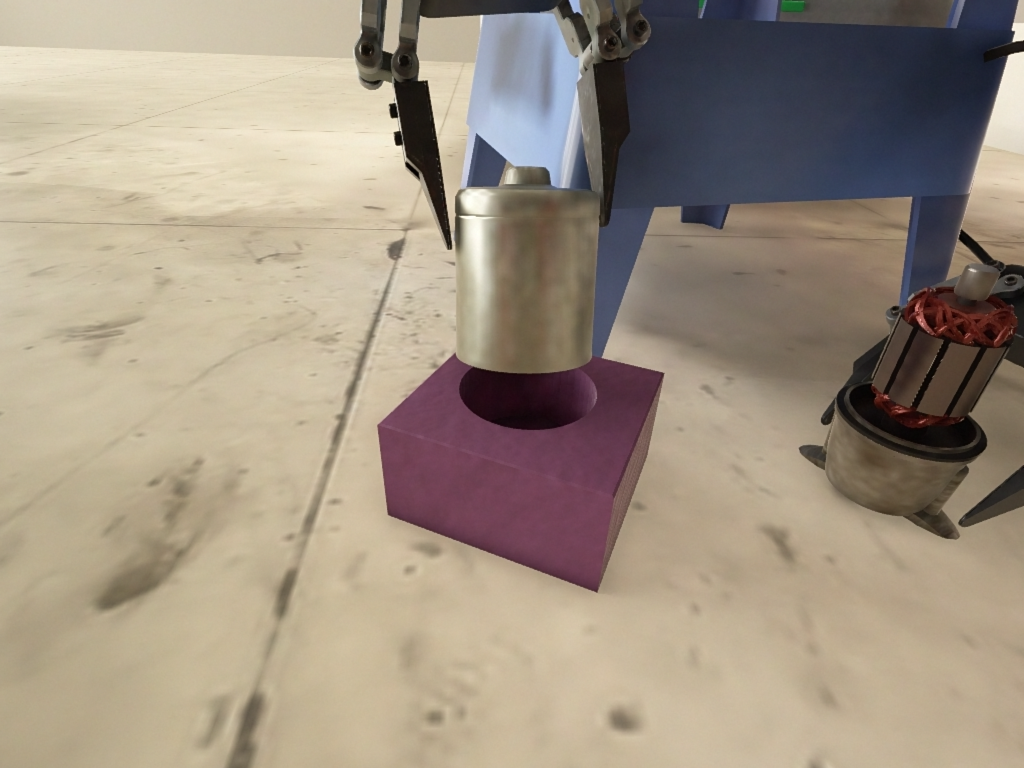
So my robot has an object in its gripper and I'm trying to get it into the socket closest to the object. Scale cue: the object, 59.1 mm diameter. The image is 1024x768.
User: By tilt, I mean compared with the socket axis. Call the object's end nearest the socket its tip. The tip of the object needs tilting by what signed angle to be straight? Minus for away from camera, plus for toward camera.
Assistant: -15°

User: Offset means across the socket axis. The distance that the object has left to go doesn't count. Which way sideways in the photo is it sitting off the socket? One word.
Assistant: left

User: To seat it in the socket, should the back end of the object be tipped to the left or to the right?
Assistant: right

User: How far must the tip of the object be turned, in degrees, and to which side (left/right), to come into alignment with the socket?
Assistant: 2 degrees, left

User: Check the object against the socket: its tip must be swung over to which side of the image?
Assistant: Left
